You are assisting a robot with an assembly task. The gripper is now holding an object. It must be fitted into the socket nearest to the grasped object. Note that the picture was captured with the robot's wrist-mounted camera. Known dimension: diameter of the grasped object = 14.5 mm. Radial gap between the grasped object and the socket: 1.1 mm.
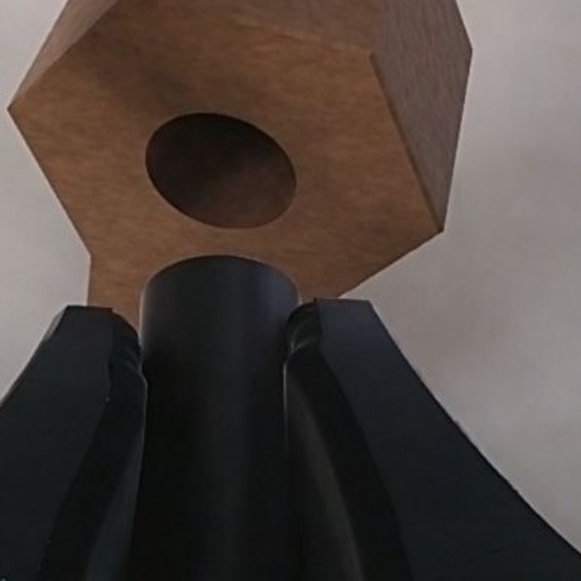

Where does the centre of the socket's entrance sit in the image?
[220, 172]
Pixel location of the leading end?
[221, 299]
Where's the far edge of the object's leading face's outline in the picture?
[204, 341]
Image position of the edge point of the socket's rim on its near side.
[237, 118]
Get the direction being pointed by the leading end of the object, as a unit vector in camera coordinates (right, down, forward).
[0.01, -0.70, 0.71]
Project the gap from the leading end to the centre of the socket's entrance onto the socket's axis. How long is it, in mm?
22 mm
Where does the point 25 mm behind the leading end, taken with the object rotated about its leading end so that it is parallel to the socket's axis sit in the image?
[142, 543]
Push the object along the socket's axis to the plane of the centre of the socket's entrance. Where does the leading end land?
[272, 138]
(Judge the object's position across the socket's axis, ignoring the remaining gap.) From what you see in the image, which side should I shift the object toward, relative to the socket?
The left
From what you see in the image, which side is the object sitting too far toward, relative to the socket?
The right
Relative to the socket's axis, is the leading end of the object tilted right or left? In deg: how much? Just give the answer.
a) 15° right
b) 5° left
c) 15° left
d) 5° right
c
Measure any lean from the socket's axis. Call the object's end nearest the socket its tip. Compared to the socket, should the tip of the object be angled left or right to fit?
Right.
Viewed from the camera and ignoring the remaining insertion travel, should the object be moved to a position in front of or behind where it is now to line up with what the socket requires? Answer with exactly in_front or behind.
behind
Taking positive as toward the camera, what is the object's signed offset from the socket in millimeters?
+7 mm
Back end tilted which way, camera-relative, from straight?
Away from the camera.
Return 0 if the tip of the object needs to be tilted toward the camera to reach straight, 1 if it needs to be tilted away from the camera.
1
